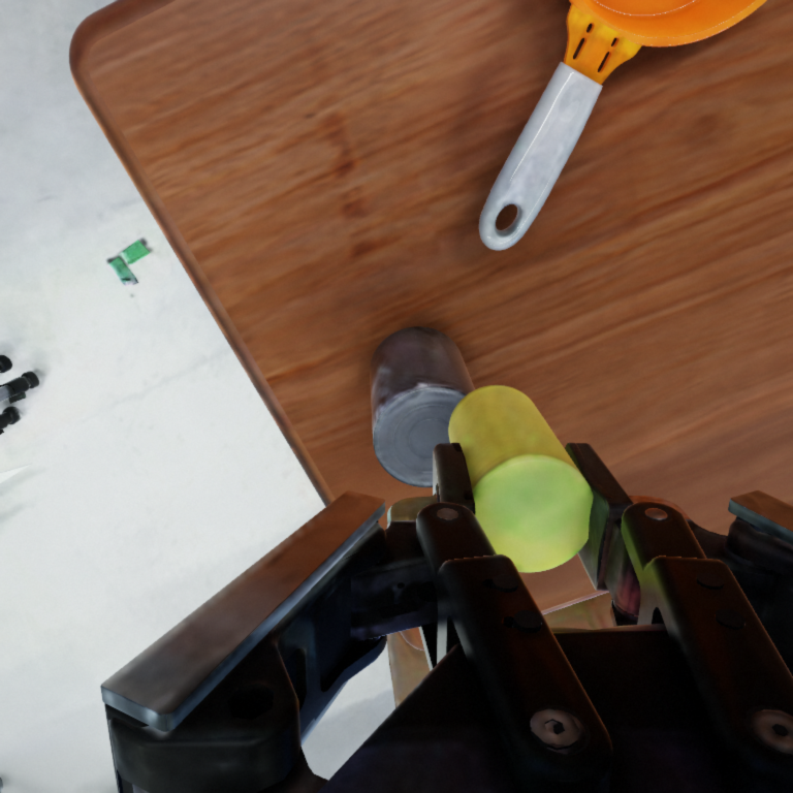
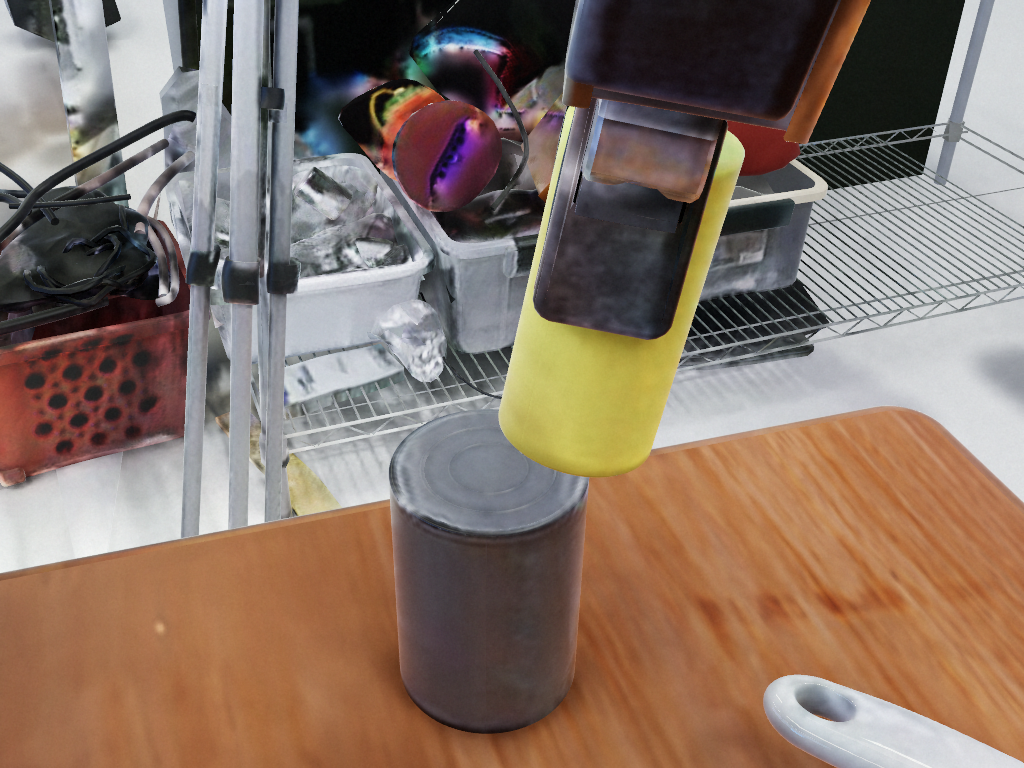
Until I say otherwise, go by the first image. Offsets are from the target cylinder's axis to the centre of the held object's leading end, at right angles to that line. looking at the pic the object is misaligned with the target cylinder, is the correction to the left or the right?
to the left
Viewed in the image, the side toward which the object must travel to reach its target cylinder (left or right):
Left
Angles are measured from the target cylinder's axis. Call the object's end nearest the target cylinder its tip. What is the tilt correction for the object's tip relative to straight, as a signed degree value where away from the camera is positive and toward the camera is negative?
-10°
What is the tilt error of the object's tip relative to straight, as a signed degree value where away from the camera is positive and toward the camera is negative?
+10°
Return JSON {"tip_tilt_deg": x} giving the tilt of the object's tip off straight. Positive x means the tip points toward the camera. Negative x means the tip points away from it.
{"tip_tilt_deg": -10}
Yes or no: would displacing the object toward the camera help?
No
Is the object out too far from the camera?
No
